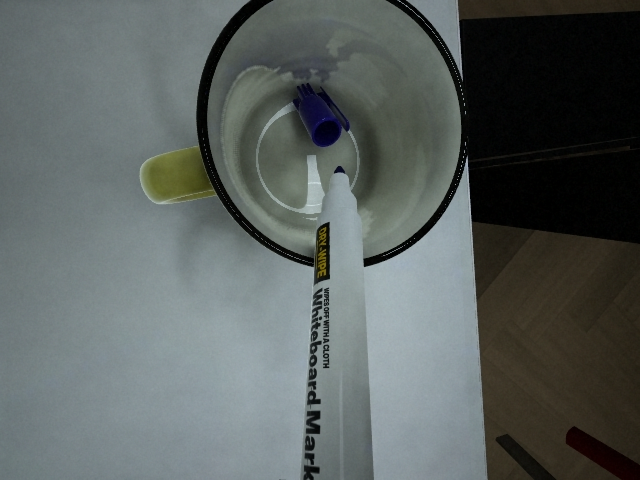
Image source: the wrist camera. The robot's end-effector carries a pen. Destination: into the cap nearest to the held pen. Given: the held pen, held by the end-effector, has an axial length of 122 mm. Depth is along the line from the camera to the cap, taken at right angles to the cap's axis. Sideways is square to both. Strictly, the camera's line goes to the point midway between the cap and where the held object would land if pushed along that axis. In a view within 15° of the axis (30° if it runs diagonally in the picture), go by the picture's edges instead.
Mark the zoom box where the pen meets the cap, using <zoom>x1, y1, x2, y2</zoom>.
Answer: <zoom>240, 50, 420, 230</zoom>
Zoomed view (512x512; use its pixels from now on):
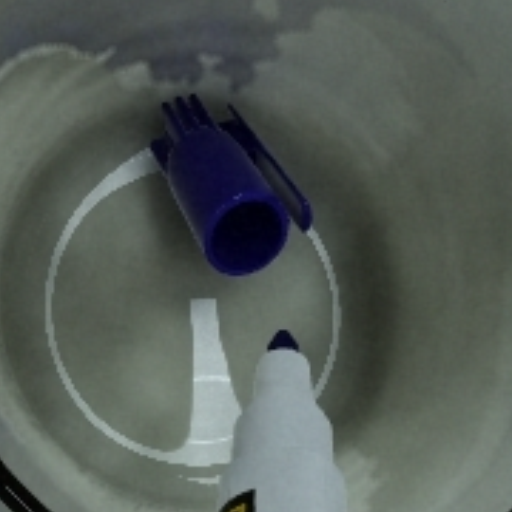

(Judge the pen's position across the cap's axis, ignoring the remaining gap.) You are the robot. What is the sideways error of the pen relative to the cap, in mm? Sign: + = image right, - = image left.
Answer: -2.9 mm

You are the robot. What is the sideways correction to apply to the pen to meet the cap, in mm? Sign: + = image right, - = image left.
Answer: +2.9 mm

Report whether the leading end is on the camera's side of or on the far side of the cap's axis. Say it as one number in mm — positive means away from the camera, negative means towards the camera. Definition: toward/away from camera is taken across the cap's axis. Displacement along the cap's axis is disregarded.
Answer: -9.8

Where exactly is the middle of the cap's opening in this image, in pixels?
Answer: [247, 236]

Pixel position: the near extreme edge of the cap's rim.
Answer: [230, 208]

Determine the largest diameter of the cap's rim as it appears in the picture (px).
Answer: 78

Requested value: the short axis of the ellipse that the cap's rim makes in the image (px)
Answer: 62

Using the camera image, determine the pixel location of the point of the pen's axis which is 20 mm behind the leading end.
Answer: [282, 437]

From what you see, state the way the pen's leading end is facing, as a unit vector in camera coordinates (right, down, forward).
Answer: [0.05, -0.81, 0.59]

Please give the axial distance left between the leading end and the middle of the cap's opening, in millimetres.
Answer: 34.6

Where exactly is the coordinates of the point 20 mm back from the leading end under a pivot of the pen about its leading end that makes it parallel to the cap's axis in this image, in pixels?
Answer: [340, 430]

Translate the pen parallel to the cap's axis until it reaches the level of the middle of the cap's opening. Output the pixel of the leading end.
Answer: [207, 204]
